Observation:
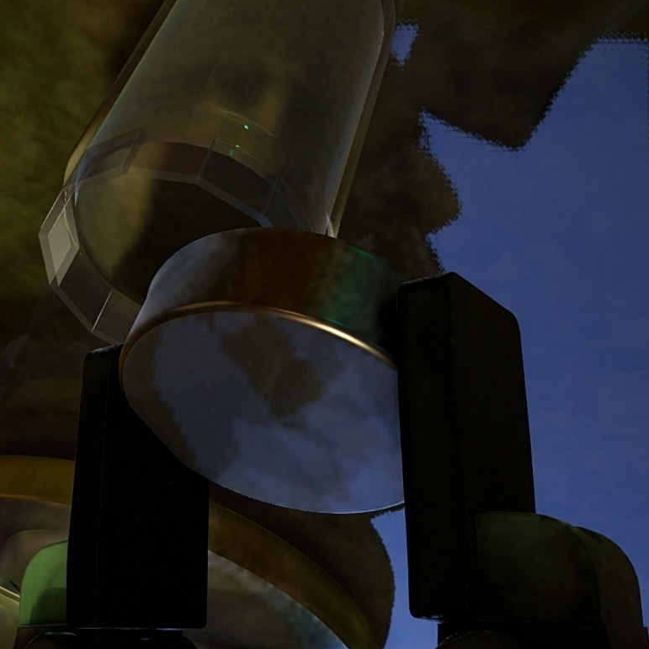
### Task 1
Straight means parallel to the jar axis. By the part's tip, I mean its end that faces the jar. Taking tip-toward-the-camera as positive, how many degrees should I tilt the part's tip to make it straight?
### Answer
-6 degrees

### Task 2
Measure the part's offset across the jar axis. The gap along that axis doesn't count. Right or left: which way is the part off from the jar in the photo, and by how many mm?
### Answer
Right, 20.5 mm

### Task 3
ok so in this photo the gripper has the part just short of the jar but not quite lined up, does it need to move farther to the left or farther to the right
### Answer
farther to the left

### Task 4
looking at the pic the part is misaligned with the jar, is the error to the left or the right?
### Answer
to the right

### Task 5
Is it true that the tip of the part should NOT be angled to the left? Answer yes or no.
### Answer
no
